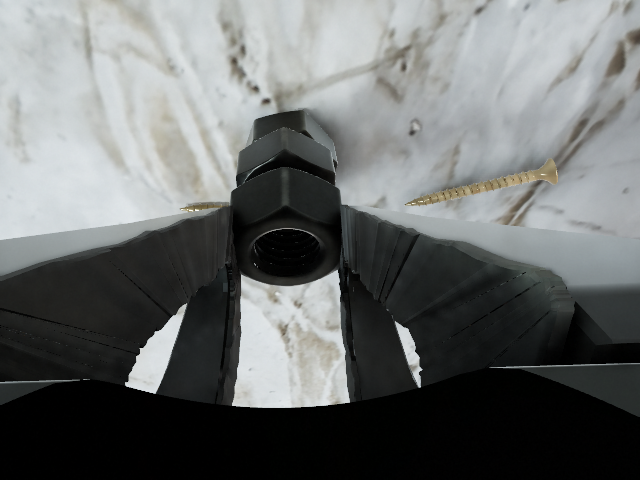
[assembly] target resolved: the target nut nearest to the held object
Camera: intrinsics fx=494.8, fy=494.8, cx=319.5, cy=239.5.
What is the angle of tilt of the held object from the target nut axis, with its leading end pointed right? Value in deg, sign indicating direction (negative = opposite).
+1
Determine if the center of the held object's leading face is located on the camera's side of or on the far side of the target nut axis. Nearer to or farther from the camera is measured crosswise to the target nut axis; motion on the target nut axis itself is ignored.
Camera's side
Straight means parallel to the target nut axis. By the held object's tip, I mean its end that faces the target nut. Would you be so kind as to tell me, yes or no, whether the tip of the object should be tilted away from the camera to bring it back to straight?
Yes
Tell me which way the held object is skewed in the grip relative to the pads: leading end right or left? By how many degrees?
0°
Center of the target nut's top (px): (287, 201)
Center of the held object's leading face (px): (286, 208)
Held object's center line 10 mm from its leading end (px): (287, 246)
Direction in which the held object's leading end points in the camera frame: [-0.06, -0.76, 0.64]
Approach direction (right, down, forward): [-0.08, -0.64, 0.76]
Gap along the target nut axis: 6.3 mm
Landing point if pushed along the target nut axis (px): (285, 190)
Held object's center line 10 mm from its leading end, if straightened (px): (287, 240)
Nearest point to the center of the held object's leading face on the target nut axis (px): (287, 219)
